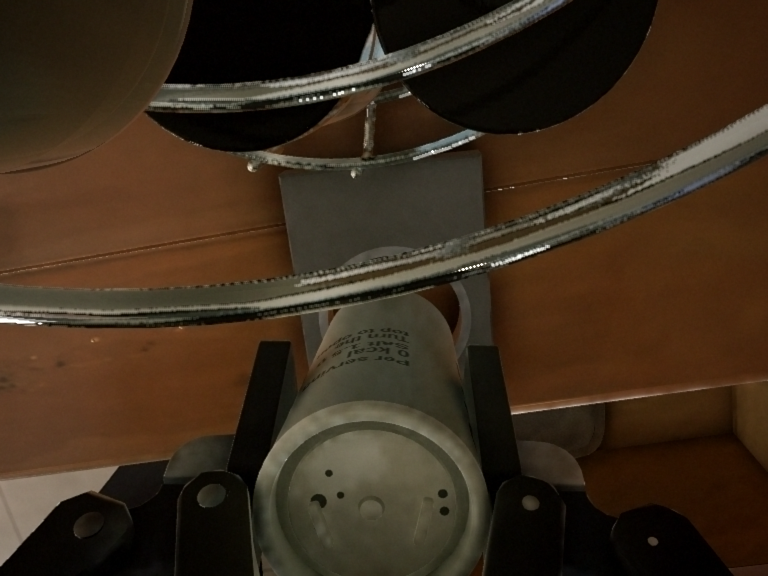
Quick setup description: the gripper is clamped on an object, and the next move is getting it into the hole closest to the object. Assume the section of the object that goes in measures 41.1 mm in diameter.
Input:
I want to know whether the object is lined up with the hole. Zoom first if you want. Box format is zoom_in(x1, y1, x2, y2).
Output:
zoom_in(170, 126, 620, 576)
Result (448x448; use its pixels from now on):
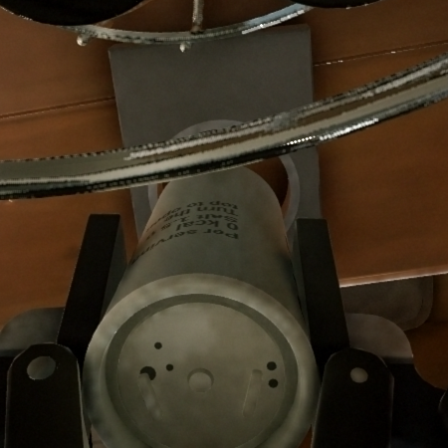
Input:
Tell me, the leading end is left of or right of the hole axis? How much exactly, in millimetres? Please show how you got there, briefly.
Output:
Leading end at (218, 222), hole at (223, 193)
Gap along the axis ≈ 13.5 mm
Pushed straight in, it lands at (220, 206)
Its miss has a component of 1.9 px left
Scale that way ≈ 2.94 px/mm
Offset = 1.9 / 2.94 = 0.6 mm
So: Left, 0.6 mm
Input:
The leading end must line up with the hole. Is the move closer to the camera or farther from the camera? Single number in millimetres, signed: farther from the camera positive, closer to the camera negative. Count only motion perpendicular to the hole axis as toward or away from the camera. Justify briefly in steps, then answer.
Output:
Leading end at (218, 222), hole at (223, 193)
Gap along the axis ≈ 13.5 mm
Pushed straight in, it lands at (220, 206)
Its miss has a component of 13.7 px farther from the camera
Scale that way ≈ 2.75 px/mm
Offset = 13.7 / 2.75 = 5.0 mm
So: -5.0
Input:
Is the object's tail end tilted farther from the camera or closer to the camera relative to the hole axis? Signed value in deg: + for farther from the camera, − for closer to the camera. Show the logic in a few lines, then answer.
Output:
Leading end at (218, 222)
50 mm back along its center line: (212, 285)
If it were straight, that would be at (208, 302)
The difference has a component of 17.4 px closer to the camera
At about 3.62 px/mm, that's 17.4 / 3.62 = 4.8 mm
Its tail end leans asin(4.8 / 50) = 6° that way, so its leading end points farther from the camera
So: -6
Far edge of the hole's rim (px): (216, 253)
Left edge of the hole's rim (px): (157, 185)
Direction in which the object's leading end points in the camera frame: [0.04, -0.21, 0.98]
